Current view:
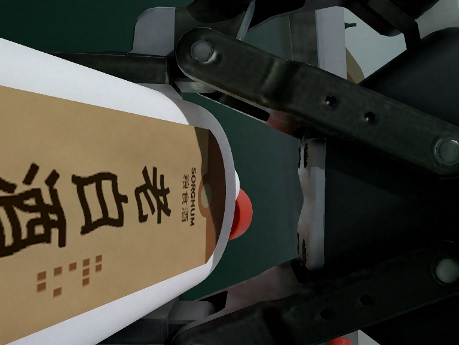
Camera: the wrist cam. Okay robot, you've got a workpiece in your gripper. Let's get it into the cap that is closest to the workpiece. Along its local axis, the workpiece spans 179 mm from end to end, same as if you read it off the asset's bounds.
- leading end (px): [215, 185]
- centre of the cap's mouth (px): [213, 213]
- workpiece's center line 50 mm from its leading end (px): [161, 189]
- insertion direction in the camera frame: [0.38, 0.02, 0.93]
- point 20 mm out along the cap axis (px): [194, 216]
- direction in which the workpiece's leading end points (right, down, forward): [0.34, 0.00, 0.94]
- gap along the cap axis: 10.4 mm
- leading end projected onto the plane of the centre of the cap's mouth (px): [224, 185]
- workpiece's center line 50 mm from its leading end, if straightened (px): [157, 186]

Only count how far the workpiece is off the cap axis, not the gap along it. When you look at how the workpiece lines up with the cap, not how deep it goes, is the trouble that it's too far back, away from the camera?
No

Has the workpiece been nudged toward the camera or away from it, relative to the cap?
Toward it

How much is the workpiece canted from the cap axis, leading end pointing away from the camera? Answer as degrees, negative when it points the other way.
+2

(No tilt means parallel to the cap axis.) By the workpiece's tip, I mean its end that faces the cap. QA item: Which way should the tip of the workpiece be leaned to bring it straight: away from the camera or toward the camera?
The tip should be leaned 2° toward the camera.

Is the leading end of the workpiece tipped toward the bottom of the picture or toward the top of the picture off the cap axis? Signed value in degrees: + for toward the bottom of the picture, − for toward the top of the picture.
-2
